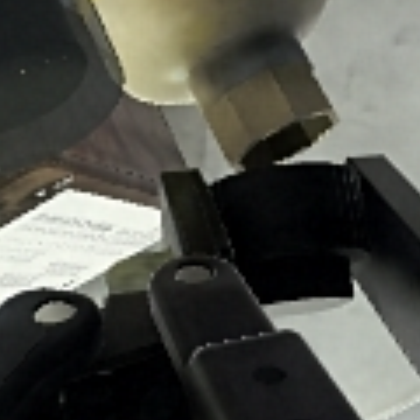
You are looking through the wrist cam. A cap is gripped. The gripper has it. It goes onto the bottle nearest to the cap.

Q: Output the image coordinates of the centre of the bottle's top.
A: [285, 143]
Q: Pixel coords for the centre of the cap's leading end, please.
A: [275, 186]
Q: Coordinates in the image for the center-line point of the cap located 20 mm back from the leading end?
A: [296, 304]
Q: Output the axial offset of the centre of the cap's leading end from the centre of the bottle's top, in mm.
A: 8.0 mm
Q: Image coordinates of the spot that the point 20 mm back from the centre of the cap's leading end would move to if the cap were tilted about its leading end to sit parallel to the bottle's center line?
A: [333, 293]
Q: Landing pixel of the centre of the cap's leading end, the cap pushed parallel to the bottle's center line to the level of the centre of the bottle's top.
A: [254, 146]
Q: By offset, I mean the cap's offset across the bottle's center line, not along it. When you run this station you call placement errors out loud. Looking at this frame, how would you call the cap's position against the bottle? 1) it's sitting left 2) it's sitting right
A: 1
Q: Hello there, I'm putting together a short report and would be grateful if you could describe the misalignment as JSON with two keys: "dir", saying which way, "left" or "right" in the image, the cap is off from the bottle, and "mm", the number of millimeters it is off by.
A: {"dir": "left", "mm": 5.1}
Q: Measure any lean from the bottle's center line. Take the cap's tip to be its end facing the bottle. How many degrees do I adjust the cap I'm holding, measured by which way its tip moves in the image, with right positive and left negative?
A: -18°
